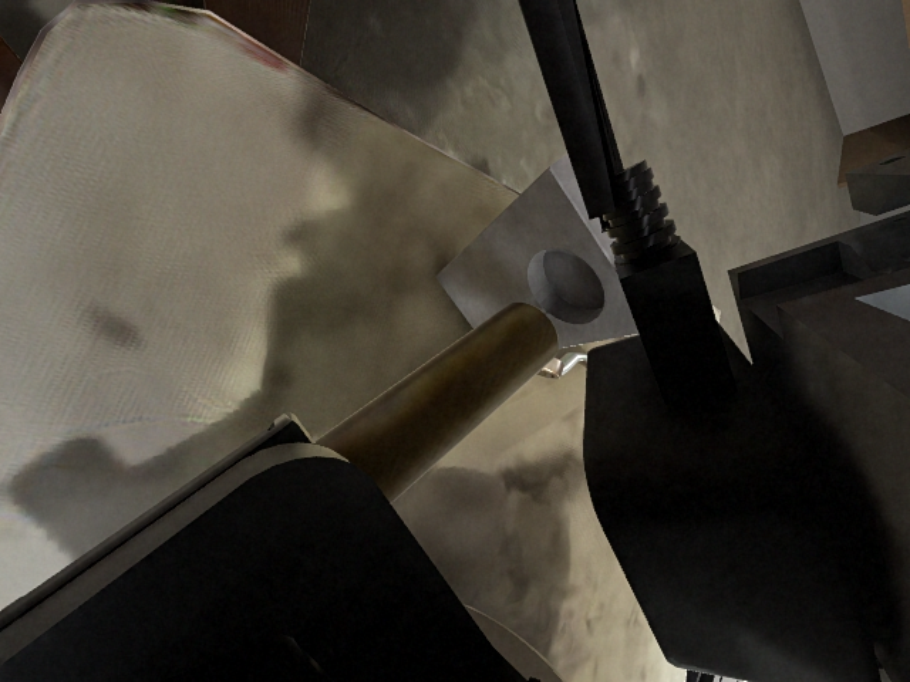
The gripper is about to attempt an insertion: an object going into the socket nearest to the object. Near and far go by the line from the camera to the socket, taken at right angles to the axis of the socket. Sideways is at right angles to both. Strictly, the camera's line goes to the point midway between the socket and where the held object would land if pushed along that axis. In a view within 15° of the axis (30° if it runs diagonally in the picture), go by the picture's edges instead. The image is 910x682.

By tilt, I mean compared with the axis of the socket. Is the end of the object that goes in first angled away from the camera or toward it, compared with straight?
away

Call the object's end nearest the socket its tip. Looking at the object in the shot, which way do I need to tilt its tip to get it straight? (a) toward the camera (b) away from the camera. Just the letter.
a

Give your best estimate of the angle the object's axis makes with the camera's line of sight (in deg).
51

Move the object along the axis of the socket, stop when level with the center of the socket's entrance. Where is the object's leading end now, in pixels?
x=547, y=315

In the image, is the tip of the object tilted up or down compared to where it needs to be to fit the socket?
down

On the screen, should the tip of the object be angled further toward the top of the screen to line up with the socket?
Yes

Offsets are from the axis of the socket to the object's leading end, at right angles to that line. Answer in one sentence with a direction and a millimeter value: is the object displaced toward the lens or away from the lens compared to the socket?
It is displaced 17.8 mm away from the lens.

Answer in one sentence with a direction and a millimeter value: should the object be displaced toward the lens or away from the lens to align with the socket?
It should be displaced 17.8 mm toward the lens.

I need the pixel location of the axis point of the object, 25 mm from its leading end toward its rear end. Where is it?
x=491, y=362

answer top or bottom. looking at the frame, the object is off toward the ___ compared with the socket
bottom

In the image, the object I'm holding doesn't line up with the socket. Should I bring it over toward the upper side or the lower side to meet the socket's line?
upper

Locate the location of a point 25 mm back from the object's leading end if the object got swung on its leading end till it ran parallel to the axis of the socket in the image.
x=492, y=367

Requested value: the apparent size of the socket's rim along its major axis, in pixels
89

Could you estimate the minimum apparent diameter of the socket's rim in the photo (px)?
63

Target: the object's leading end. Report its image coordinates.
x=532, y=329

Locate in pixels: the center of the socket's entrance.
x=562, y=288

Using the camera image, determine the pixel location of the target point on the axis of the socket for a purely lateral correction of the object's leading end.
x=546, y=303

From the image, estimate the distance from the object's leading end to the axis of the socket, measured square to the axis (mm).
18.2
